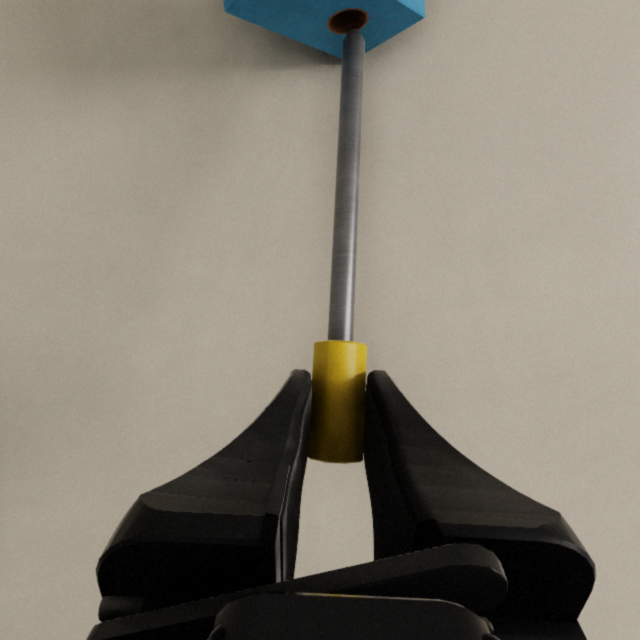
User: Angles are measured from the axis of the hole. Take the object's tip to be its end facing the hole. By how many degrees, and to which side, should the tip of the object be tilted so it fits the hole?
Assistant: 7° to the left

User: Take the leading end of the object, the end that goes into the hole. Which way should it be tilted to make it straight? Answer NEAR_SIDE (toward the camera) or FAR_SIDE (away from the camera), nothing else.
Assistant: NEAR_SIDE

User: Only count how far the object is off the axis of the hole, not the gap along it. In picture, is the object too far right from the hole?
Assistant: Yes
